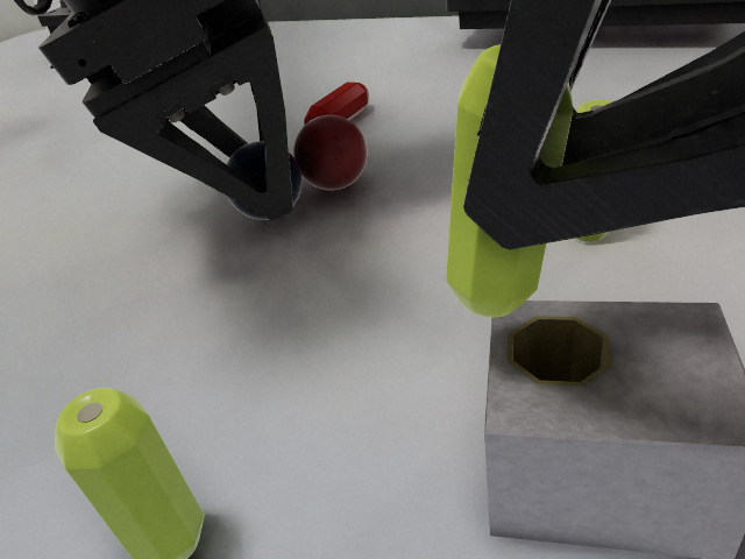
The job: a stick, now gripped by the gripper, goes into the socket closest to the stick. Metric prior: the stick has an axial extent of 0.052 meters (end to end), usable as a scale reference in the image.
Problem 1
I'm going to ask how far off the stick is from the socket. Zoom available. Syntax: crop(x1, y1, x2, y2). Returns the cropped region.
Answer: crop(300, 110, 680, 490)
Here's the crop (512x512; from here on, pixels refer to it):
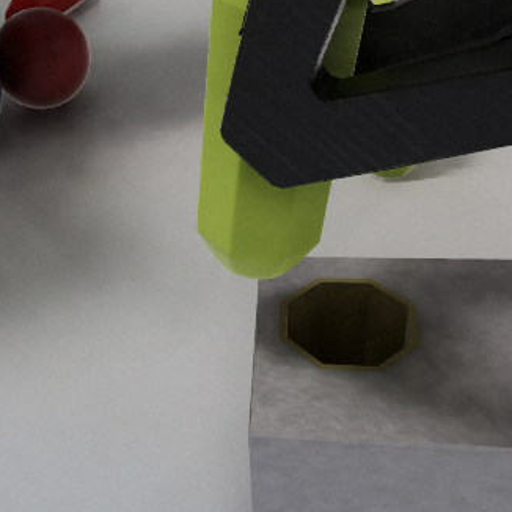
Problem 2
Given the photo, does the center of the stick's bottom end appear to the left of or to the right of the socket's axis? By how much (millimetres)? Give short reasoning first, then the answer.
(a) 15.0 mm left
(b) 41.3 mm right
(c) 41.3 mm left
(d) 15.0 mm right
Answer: Leading end at [253, 253], socket at [347, 321]
Gap along the axis ≈ 15.5 mm
Pushed straight in, it lands at [256, 322]
Its miss has a component of 90.8 px to the left
Scale that way ≈ 6.05 px/mm
Offset = 90.8 / 6.05 = 15.0 mm
=> a
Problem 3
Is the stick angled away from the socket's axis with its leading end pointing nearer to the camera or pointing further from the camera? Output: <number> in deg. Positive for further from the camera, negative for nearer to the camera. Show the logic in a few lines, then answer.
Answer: If it were straight, the stick would be seen about 51° from end-on
It's seen about 49° from end-on
Its upper end leans 51 - 49 = 2° nearer to the camera, so its leading end points further from the camera
=> 2
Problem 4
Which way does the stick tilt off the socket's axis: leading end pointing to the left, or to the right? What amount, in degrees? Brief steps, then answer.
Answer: Leading end at [253, 253]
10 mm back along its center line: [260, 204]
If it were straight, that would be at [251, 203]
The difference has a component of 8.6 px to the right
At about 6.63 px/mm, that's 8.6 / 6.63 = 1.3 mm
Its upper end leans asin(1.3 / 10) = 7° that way, so its leading end points to the left
=> Left, 7 degrees
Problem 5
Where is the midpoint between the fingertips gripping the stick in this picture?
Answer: [287, 99]
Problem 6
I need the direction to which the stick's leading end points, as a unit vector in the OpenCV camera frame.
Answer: [0.03, 0.77, 0.64]
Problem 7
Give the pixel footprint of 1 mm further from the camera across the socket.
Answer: 4.1
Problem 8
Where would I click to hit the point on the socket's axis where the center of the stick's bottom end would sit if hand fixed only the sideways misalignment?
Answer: [351, 250]
